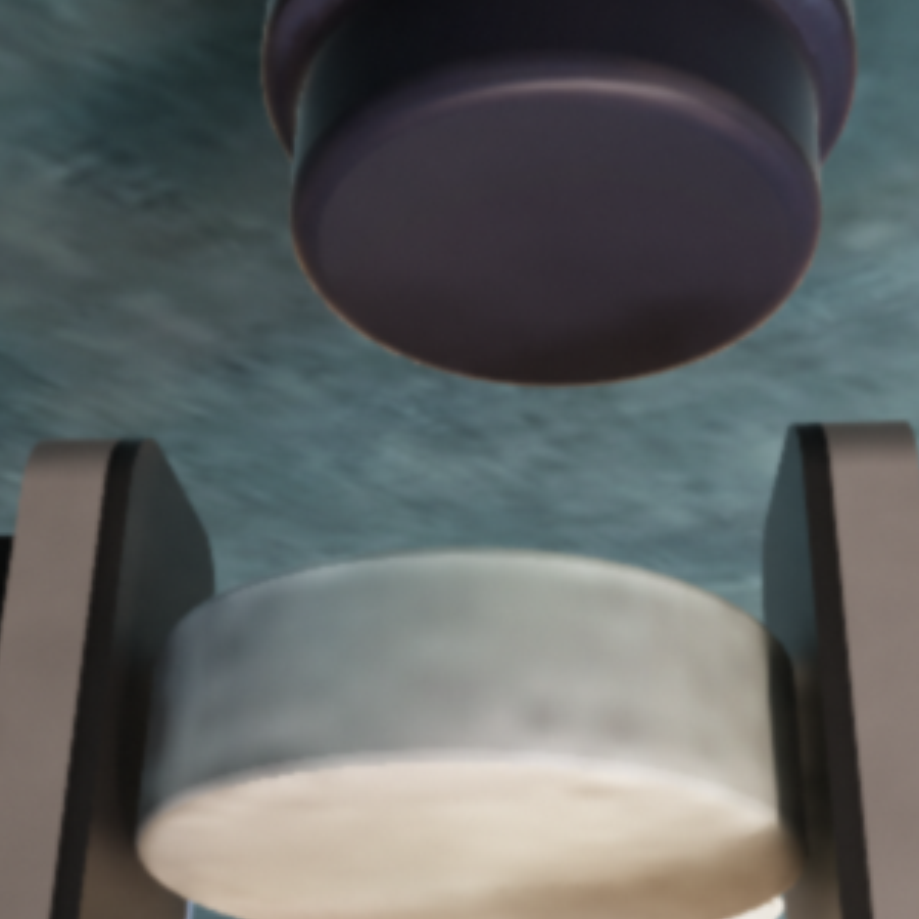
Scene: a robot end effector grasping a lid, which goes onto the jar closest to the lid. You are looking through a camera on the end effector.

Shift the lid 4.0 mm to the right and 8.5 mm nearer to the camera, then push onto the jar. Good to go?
Not yet. Tilt the lid's rear end 3° further from the camera, pivoting on its leading end. Then make that move, and slide it straight on.
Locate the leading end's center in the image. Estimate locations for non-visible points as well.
[474, 686]
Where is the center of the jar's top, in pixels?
[551, 262]
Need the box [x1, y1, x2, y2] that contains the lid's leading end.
[157, 540, 794, 787]
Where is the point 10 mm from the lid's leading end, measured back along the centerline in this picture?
[471, 838]
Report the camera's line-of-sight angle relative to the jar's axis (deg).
55°
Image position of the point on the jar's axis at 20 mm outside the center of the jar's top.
[544, 541]
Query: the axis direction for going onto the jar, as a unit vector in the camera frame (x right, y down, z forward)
[0.04, -0.93, 0.38]
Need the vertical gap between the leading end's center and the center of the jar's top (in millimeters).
26.4 mm
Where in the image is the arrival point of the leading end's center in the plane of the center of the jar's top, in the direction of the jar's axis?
[489, 332]
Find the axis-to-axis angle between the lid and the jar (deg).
3°
